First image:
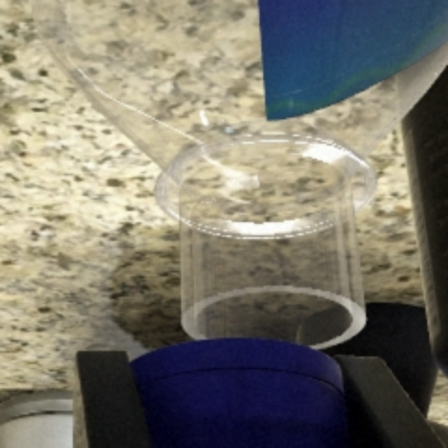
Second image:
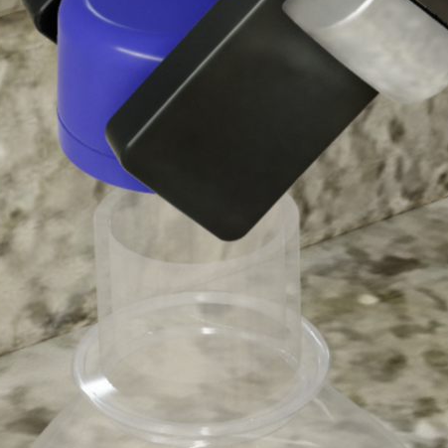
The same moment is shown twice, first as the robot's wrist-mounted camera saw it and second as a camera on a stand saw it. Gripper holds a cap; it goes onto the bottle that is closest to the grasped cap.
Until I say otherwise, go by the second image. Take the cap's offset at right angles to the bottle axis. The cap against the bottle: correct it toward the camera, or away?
toward the camera
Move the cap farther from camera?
No
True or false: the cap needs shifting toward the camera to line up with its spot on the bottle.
True
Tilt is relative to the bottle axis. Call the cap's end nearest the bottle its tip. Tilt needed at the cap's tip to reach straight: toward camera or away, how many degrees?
Toward, 2°
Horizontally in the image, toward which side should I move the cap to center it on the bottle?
The right.
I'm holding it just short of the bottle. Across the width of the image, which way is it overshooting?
To the left.
